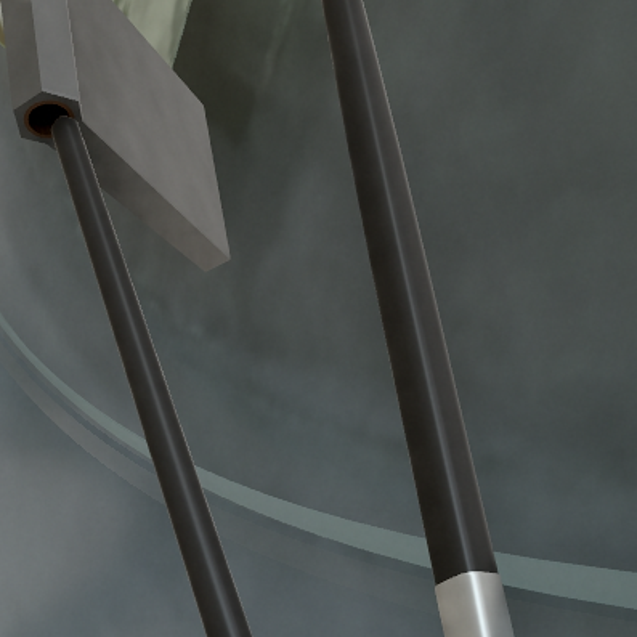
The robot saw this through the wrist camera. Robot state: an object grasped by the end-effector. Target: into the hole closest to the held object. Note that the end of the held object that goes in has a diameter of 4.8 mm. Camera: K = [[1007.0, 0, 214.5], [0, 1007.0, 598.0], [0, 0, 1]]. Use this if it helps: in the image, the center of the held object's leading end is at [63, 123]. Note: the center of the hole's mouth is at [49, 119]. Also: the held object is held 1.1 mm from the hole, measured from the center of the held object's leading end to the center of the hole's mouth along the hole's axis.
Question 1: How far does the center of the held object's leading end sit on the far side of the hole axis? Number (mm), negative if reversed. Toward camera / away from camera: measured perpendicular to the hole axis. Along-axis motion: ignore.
-0.2
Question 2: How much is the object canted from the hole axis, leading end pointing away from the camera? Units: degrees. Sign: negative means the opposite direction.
2
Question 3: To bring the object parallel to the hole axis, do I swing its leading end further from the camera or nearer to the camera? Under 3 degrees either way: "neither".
neither
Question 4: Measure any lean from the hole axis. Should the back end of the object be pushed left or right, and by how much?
Left, 9°
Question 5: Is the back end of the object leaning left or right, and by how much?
Right, 9°
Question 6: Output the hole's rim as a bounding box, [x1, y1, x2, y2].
[28, 103, 70, 135]
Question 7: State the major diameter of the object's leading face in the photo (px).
28 px
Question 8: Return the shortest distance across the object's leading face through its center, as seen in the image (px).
21 px
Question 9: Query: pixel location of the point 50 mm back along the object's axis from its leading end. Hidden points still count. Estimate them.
[151, 394]
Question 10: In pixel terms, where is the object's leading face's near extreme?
[61, 112]
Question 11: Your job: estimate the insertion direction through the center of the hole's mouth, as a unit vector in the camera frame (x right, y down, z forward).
[-0.15, -0.95, 0.29]
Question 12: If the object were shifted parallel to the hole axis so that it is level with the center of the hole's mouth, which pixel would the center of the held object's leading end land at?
[62, 118]
